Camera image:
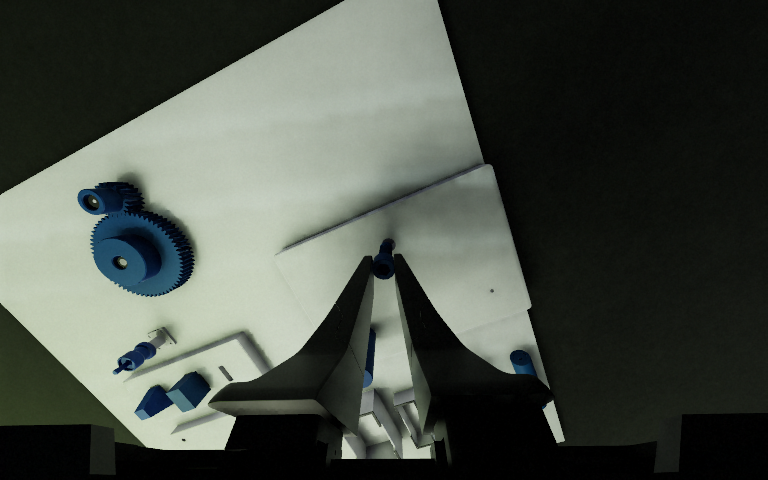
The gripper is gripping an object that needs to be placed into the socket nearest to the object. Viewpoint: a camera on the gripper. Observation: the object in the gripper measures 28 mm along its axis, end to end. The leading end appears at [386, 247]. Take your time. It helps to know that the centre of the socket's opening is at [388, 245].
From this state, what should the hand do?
Tilt the object's tail end 3 degrees to the right and 7 degrees toward the viewer, pivoting on its leading end. Shift the object 1 mm to the right and 1 mm toward the viewer. Then slide it straight in.
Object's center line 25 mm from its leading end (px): [383, 266]
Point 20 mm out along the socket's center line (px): [388, 255]
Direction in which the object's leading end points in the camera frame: [0.06, -0.39, 0.92]
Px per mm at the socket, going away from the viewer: 1.5
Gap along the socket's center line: 2 mm
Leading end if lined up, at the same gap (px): [388, 245]
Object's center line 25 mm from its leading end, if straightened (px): [386, 261]
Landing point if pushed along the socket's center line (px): [386, 246]
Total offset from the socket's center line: 2 mm
